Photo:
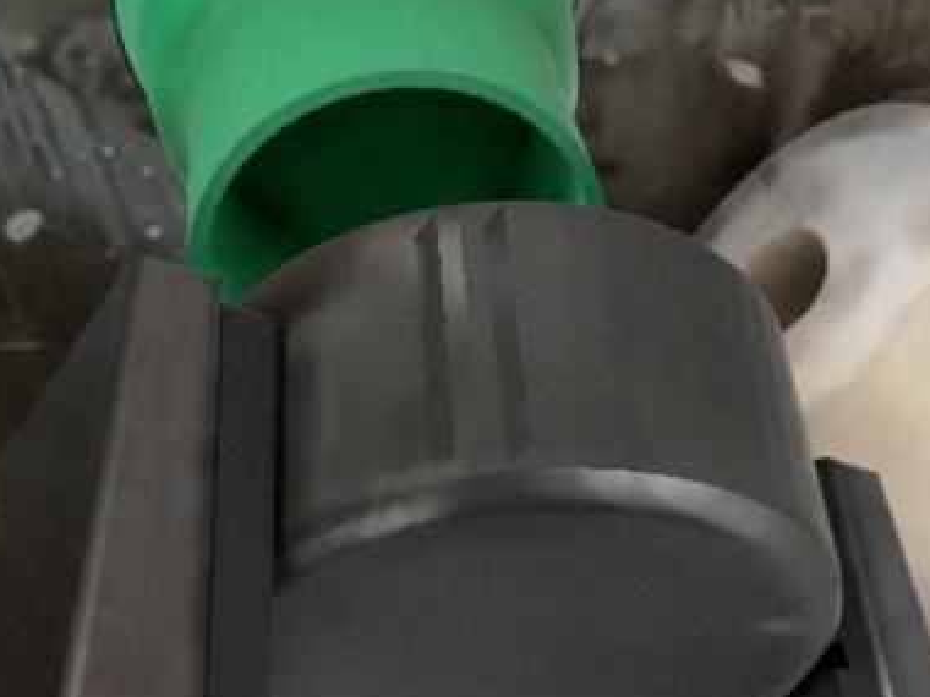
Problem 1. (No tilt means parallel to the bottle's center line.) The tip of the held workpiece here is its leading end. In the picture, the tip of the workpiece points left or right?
right
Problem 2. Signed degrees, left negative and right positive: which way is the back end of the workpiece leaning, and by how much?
-6°
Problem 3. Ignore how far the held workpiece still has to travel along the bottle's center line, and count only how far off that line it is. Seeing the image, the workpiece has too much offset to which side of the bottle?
The right
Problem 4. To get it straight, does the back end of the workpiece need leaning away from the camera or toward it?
Toward the camera
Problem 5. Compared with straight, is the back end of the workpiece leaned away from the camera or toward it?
Away from the camera
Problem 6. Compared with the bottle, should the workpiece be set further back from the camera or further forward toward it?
Further forward
